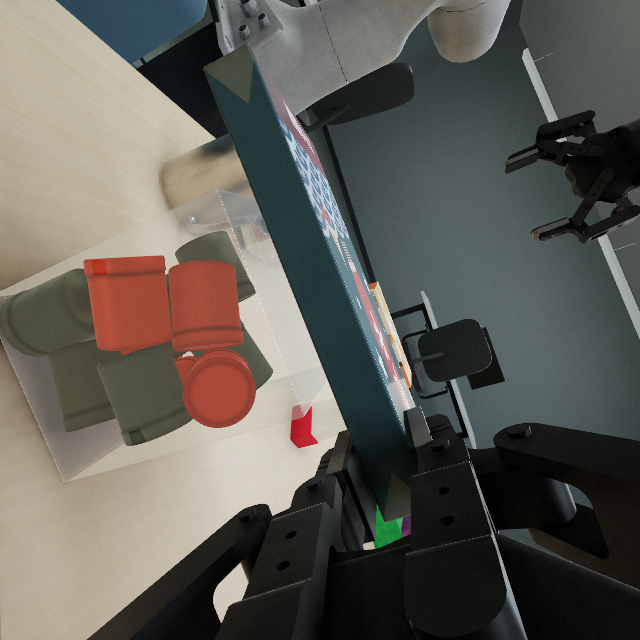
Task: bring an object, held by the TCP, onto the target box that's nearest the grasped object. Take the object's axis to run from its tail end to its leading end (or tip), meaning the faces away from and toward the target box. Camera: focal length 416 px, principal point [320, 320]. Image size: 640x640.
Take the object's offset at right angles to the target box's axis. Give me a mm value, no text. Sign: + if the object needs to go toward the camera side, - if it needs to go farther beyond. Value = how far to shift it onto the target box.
-3
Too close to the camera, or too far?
Too close.
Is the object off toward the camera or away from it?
toward
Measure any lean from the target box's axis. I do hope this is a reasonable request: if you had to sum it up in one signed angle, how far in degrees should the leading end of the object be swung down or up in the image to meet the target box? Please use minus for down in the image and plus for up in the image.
+2°
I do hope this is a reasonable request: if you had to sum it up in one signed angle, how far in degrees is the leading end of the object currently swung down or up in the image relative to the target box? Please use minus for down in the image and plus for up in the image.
-2°
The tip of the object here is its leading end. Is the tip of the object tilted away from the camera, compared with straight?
No
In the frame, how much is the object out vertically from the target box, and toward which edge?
5 mm, toward the bottom edge
